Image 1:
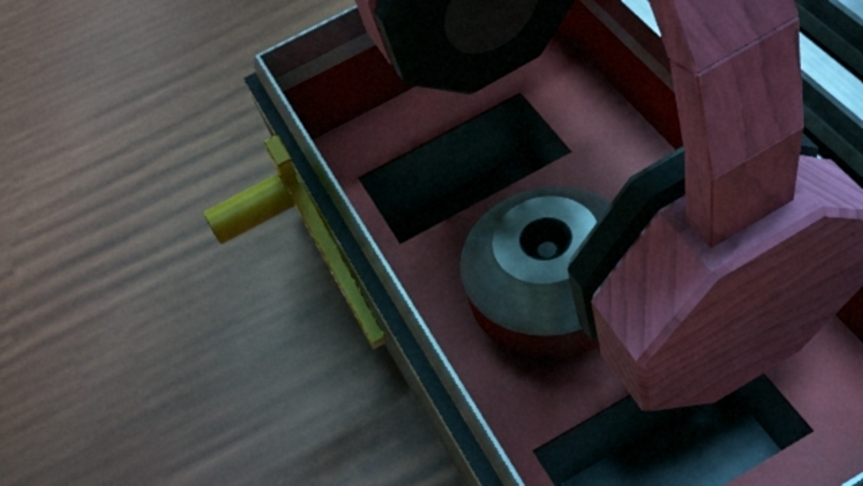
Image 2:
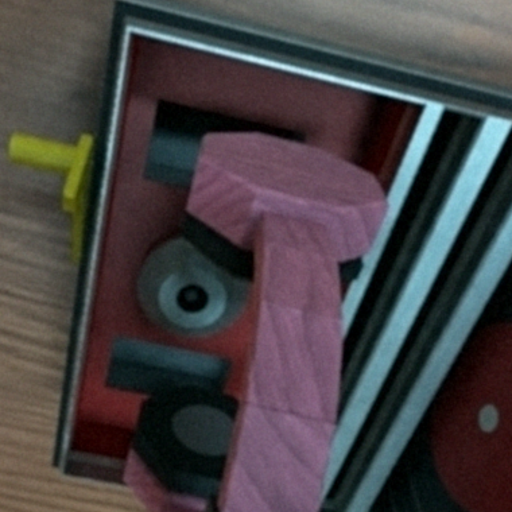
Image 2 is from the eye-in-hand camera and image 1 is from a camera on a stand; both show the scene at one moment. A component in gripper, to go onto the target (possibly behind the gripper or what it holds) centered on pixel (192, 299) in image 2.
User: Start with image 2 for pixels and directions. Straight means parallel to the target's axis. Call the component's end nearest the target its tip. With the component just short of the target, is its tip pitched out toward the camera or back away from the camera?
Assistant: Out toward the camera
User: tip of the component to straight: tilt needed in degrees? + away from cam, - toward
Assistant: +2°
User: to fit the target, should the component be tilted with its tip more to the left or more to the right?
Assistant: left
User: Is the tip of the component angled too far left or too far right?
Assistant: Too far right
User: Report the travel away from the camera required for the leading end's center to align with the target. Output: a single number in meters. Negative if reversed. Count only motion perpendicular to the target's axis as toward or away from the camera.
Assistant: 0.0000
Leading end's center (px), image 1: (587, 174)
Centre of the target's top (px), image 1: (545, 238)
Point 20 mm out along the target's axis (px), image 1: (533, 176)
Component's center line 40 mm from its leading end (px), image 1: (565, 36)
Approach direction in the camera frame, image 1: [0.20, 0.58, 0.79]
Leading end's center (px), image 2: (234, 309)
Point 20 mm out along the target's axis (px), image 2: (190, 330)
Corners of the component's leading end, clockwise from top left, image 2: (249, 130), (327, 149), (223, 437), (167, 424)
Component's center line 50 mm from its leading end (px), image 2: (230, 413)
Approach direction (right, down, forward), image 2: [0.04, -0.53, 0.85]
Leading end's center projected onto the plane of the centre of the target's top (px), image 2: (233, 298)
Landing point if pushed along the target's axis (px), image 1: (590, 198)
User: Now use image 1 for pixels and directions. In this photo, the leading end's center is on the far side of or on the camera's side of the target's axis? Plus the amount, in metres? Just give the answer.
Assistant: Far side, 0.0086 m
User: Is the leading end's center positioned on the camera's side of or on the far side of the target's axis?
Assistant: Far side
